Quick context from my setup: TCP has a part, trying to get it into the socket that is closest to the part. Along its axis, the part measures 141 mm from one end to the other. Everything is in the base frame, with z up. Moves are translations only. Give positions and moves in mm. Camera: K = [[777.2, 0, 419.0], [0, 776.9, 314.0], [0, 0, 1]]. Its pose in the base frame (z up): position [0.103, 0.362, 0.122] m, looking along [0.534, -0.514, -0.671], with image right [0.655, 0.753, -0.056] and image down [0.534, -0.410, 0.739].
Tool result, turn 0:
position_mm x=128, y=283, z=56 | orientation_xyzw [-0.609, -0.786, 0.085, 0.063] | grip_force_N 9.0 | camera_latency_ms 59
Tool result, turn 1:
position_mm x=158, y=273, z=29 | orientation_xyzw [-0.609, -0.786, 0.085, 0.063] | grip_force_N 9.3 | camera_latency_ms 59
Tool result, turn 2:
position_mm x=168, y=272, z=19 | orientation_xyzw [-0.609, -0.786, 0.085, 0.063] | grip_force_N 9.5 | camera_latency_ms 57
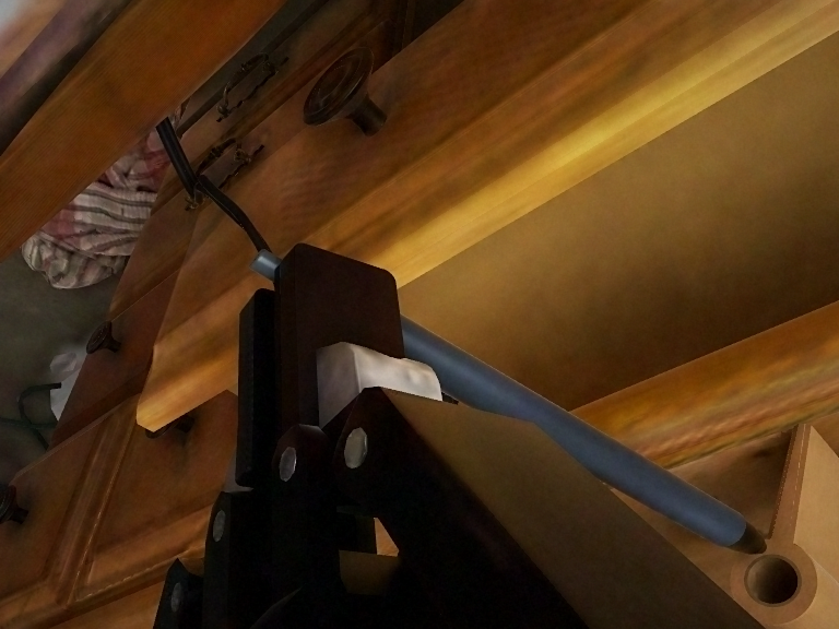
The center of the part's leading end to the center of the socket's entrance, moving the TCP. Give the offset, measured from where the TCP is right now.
x=3, y=-1, z=7
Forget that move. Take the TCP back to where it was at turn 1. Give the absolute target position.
x=158, y=273, z=29
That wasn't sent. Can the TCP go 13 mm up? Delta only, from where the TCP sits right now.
x=0, y=0, z=13
